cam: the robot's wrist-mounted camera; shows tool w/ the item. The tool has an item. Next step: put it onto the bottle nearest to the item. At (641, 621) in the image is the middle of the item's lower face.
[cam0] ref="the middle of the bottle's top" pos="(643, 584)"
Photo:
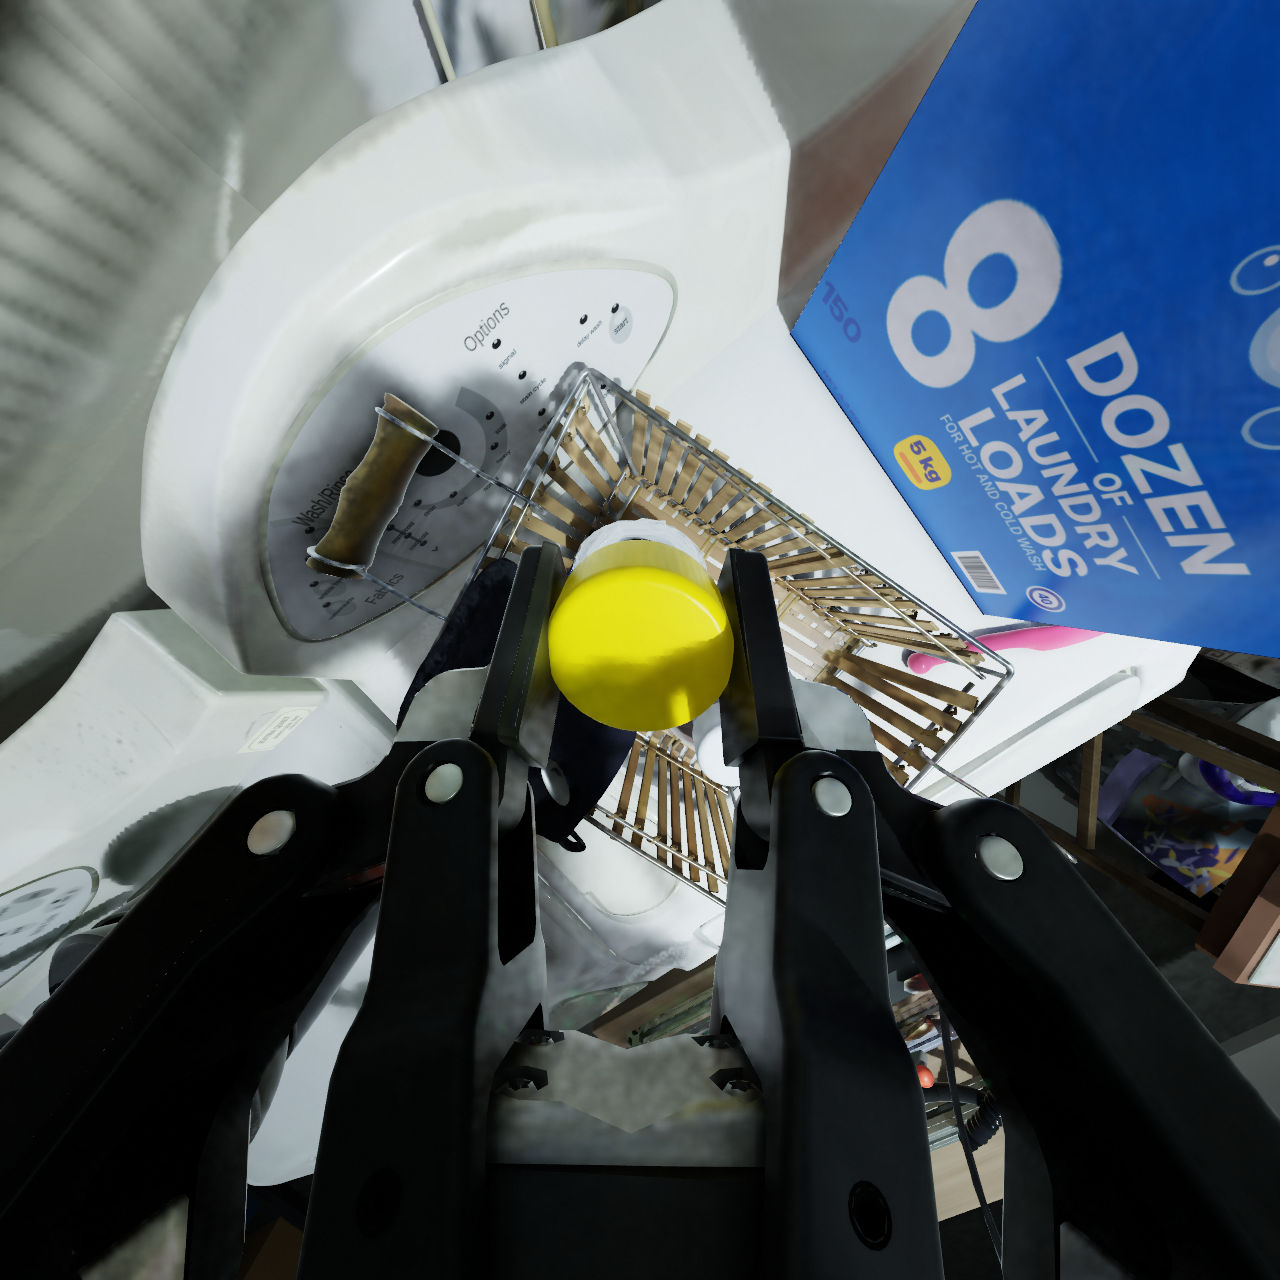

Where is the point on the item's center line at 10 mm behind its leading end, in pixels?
(640, 645)

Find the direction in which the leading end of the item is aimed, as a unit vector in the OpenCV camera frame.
[0.03, -0.51, 0.86]

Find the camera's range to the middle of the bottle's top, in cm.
9.3 cm

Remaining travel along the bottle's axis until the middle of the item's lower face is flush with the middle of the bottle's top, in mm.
Can't tell exactly when looking along the axis: about 10 to 21 mm. A look from the side would settle it.

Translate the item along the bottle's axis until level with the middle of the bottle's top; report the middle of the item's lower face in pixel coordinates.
(643, 612)

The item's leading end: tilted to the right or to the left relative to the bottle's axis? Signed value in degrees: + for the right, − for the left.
0

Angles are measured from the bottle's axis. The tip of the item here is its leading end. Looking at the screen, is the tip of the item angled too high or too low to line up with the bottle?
Too high

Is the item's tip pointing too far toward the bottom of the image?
No

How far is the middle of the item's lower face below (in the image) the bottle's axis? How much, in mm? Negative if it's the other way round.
7.0

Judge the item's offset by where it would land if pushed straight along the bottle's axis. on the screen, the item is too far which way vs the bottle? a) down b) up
a
